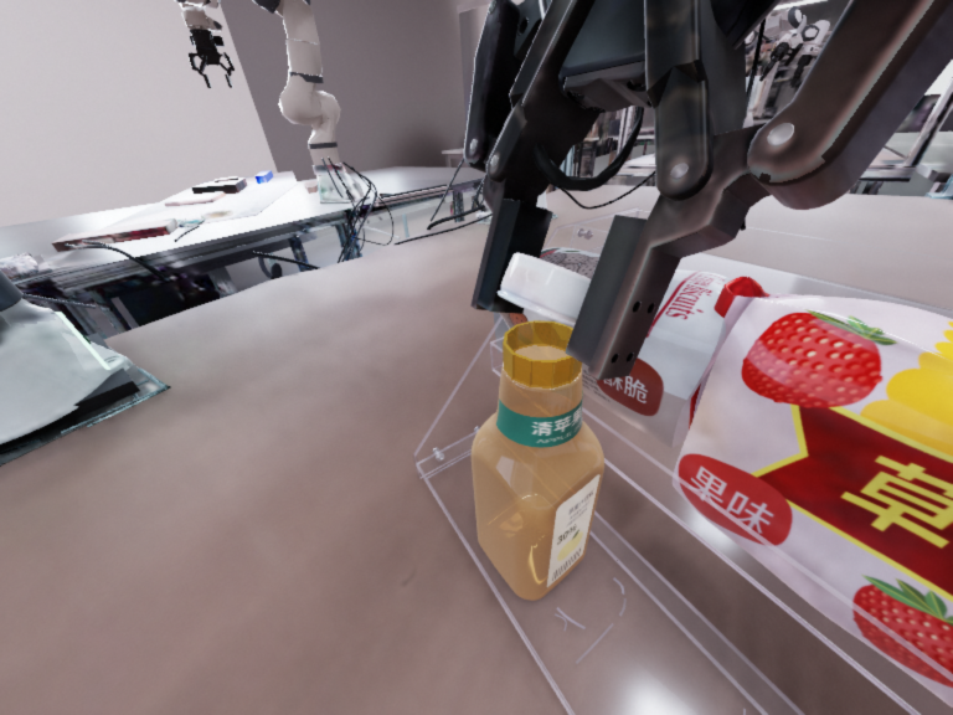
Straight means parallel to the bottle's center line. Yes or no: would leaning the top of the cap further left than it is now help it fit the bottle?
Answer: yes
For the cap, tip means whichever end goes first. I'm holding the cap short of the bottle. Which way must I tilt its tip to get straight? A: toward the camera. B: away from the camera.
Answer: B
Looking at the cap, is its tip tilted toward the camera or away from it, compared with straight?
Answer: toward
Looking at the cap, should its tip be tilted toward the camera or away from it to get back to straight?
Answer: away
